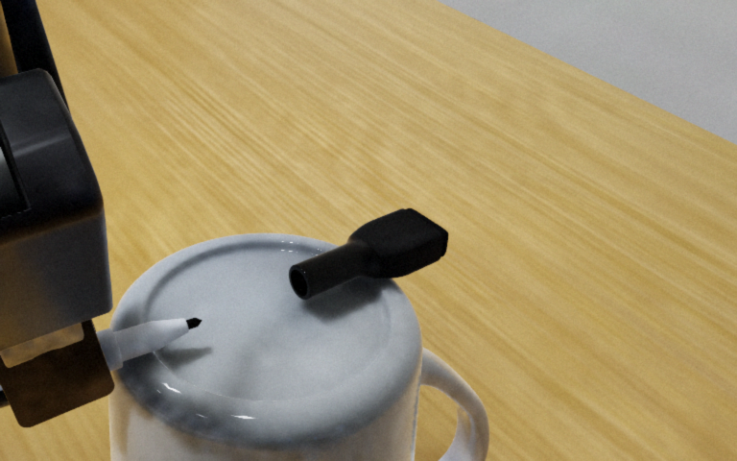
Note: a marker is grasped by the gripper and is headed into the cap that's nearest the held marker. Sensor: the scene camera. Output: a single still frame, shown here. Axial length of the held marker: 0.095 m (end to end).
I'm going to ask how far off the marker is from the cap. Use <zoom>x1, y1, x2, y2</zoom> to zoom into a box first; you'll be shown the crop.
<zoom>50, 121, 390, 461</zoom>
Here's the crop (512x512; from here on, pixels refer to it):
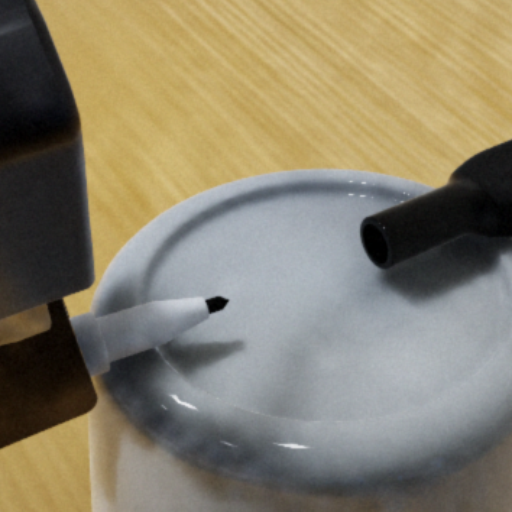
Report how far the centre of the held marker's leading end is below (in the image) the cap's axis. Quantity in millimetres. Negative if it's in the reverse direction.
-0.9
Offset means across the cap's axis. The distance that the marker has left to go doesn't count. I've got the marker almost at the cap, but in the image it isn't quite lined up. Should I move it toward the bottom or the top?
bottom
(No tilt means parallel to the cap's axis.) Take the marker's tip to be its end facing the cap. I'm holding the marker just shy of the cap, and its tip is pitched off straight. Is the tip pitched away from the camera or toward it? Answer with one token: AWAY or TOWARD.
TOWARD
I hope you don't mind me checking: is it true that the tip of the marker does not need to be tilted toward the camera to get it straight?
Yes
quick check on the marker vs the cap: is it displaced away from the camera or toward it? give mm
away from the camera, 2.2 mm
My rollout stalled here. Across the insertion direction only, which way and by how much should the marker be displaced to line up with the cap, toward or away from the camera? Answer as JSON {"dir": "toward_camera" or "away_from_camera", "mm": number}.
{"dir": "toward_camera", "mm": 2.2}
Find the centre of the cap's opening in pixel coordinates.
(375, 243)
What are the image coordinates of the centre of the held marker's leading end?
(229, 299)
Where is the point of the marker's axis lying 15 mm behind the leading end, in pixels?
(138, 328)
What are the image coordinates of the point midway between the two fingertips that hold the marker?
(19, 390)
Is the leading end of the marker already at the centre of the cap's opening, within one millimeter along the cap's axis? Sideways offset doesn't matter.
no
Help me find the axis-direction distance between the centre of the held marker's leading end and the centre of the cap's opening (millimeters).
27.8
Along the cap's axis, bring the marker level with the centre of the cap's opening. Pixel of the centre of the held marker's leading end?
(368, 241)
